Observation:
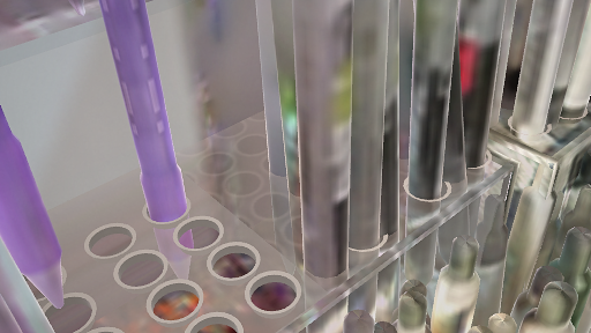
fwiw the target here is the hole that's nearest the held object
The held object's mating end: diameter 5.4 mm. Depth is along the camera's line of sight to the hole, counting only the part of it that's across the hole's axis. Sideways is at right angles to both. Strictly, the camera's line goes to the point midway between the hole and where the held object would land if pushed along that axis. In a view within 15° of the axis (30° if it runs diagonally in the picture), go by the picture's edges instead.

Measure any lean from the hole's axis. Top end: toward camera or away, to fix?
toward
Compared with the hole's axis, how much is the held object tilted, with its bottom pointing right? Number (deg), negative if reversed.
1
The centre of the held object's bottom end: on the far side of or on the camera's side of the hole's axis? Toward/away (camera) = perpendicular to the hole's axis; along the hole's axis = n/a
far side
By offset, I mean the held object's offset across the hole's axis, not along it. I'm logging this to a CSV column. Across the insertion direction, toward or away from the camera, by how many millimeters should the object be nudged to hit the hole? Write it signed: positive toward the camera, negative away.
2.0
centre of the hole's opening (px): (66, 314)
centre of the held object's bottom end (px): (60, 308)
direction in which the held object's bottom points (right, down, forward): [0.11, 0.84, 0.53]
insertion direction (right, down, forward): [0.04, 0.80, 0.60]
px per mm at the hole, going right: 4.6
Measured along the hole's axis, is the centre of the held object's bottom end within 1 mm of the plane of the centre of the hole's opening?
yes
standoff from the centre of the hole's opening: 0.0007 m
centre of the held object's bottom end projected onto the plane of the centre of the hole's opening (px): (61, 310)
